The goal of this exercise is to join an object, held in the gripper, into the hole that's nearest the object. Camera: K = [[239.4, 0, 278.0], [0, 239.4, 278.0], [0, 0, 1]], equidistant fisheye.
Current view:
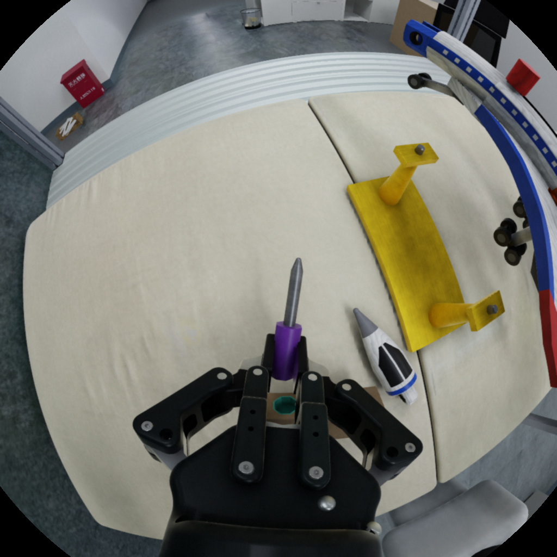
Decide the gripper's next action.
Swing the object's rear end 11 degrees to the left and 14 degrees nearer to the camera, pivoting on its leading end. Move the object 2.0 mm to the right and 2.4 mm further from the camera. Then push it straight in.
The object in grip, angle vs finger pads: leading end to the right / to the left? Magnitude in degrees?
Left, 1 degree
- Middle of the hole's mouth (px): (285, 405)
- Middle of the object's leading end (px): (281, 374)
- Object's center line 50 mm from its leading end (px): (291, 307)
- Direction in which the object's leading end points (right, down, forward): [-0.13, 0.99, 0.09]
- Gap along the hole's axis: 36.7 mm
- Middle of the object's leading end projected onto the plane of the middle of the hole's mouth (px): (283, 407)
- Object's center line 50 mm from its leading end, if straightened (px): (277, 313)
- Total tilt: 17 degrees
